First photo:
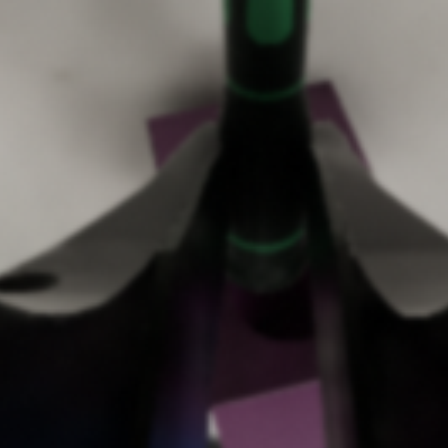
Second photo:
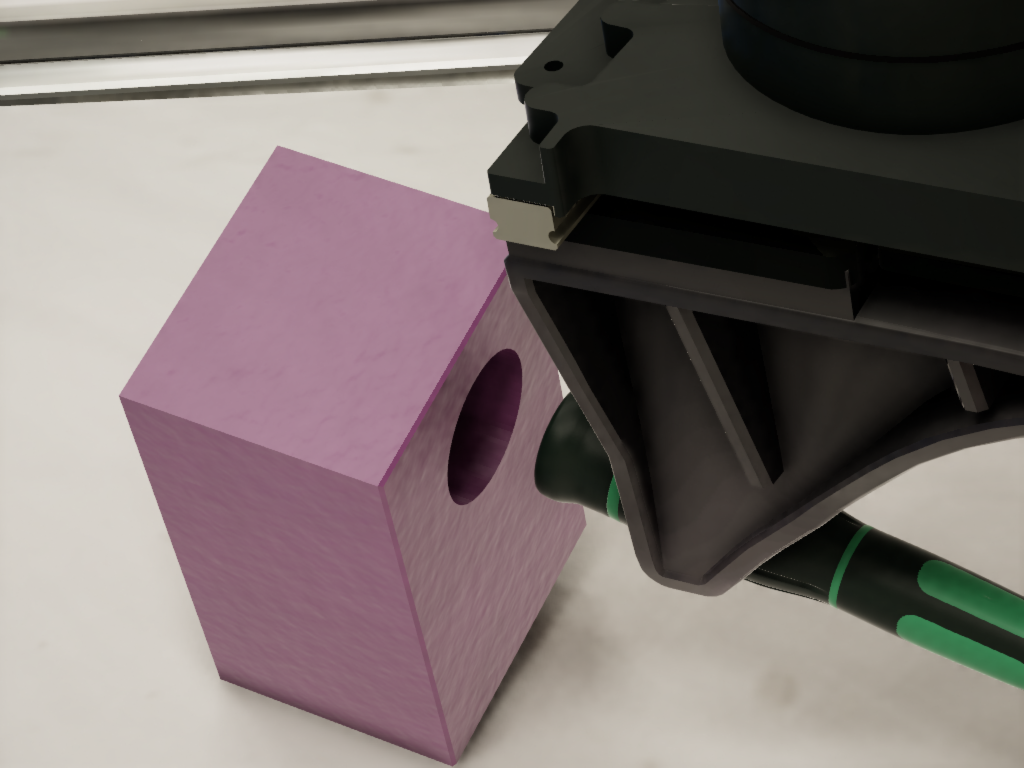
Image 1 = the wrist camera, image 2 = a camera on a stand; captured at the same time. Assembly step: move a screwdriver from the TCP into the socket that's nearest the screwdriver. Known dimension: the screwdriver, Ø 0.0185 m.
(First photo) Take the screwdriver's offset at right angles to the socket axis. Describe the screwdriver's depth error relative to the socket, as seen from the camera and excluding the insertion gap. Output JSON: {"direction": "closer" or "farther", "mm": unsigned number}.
{"direction": "farther", "mm": 2.2}
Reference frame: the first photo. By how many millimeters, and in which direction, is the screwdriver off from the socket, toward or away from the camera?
2.2 mm away from the camera
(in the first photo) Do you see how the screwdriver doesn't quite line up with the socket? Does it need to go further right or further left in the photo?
It needs to go further right.
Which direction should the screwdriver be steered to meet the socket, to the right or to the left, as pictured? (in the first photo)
It should be steered to the right.
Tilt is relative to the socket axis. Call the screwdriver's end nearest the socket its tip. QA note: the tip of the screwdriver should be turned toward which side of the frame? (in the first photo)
Right
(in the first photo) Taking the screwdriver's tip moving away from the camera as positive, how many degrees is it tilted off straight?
-4°
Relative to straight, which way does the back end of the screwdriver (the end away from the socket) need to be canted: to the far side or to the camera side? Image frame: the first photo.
Camera side
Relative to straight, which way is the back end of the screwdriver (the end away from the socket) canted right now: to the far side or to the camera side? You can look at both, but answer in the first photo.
Far side
